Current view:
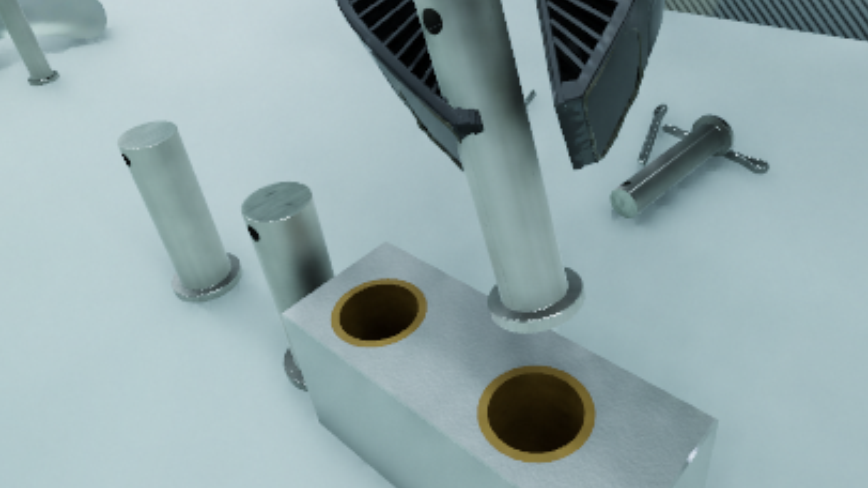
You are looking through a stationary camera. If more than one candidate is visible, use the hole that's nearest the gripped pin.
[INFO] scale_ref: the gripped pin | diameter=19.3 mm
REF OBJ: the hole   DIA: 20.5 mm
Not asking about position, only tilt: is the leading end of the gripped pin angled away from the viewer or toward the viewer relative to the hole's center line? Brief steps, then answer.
If it were straight, the gripped pin would be seen about 46° from end-on
It's seen about 55° from end-on
Its back end leans 55 - 46 = 9° away from the viewer, so its leading end points toward the viewer
Answer: toward
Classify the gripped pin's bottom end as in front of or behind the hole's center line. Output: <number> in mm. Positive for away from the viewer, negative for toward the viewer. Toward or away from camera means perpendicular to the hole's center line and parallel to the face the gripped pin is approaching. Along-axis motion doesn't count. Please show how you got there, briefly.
Leading end at x=537, y=302, hole at x=535, y=410
Gap along the axis ≈ 24.3 mm
Pushed straight in, it lands at x=540, y=382
Its miss has a component of 27.7 px away from the viewer
Scale that way ≈ 3.76 px/mm
Offset = 27.7 / 3.76 = 7.4 mm
Answer: 7.4
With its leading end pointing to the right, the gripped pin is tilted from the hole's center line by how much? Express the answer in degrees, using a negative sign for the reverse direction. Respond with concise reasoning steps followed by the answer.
Leading end at x=537, y=302
50 mm back along its center line: x=473, y=61
If it were straight, that would be at x=528, y=68
The difference has a component of 55.6 px to the left
At about 6.24 px/mm, that's 55.6 / 6.24 = 8.9 mm
Its back end leans asin(8.9 / 50) = 10° that way, so its leading end points to the right
Answer: 10
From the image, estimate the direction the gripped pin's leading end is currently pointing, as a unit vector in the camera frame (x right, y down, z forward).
[0.26, 0.86, 0.44]
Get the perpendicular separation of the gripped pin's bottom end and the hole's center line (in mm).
7.5 mm
